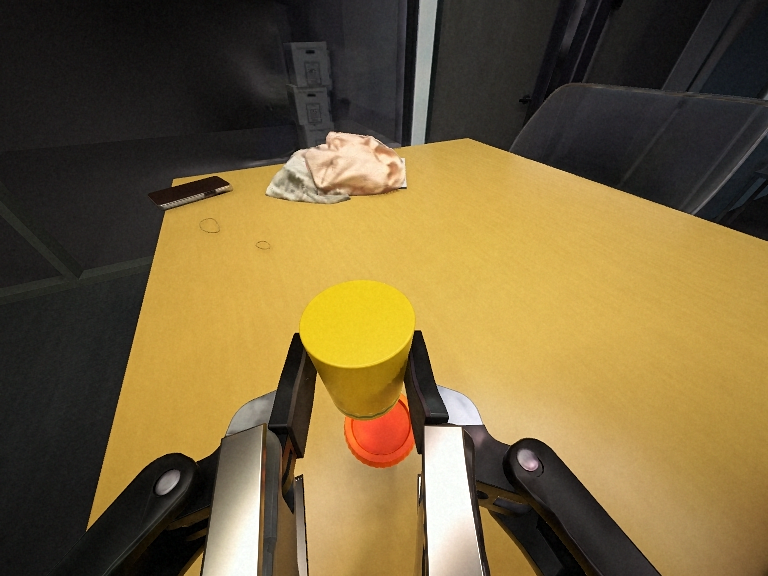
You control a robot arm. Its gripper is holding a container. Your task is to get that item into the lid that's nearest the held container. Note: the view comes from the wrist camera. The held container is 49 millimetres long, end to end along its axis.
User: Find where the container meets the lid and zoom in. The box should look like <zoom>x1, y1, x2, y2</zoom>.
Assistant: <zoom>230, 310, 480, 560</zoom>
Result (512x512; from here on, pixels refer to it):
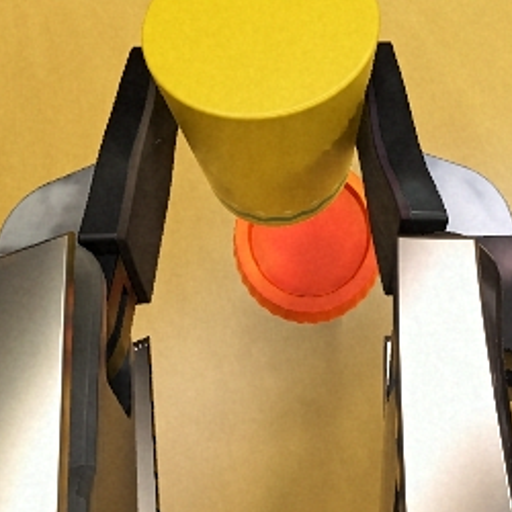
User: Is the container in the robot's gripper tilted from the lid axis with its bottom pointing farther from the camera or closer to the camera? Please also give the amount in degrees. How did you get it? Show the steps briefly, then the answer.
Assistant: If it were straight, the container would be seen about 28° from end-on
It's seen about 29° from end-on
Its top leans 29 - 28 = 1° farther from the camera, so its bottom points closer to the camera
Final answer: 1° closer
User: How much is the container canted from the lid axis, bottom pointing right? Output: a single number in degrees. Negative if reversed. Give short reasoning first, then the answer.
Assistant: Bottom at (279, 152)
30 mm back along its center line: (269, 77)
If it were straight, that would be at (273, 77)
The difference has a component of 3.4 px left
At about 5.01 px/mm, that's 3.4 / 5.01 = 0.7 mm
Its top leans asin(0.7 / 30) = 1° that way, so its bottom points right
Final answer: 1
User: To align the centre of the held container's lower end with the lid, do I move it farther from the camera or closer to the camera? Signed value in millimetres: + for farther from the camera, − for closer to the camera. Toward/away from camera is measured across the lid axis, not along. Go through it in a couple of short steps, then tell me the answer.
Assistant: Bottom at (279, 152), lid at (309, 227)
Gap along the axis ≈ 61.5 mm
Pushed straight in, it lands at (287, 251)
Its miss has a component of 22.2 px closer to the camera
Scale that way ≈ 3.32 px/mm
Offset = 22.2 / 3.32 = 6.7 mm
Final answer: 6.7
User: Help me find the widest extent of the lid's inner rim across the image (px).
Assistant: 127
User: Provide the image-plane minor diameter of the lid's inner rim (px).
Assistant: 120
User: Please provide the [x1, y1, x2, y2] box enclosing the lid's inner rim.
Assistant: [249, 169, 369, 295]
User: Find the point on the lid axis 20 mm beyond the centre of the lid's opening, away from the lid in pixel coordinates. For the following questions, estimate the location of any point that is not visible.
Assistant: (308, 199)
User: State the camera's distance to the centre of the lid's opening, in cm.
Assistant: 19.6 cm
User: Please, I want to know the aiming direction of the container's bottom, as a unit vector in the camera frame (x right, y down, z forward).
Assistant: [0.02, 0.74, 0.67]
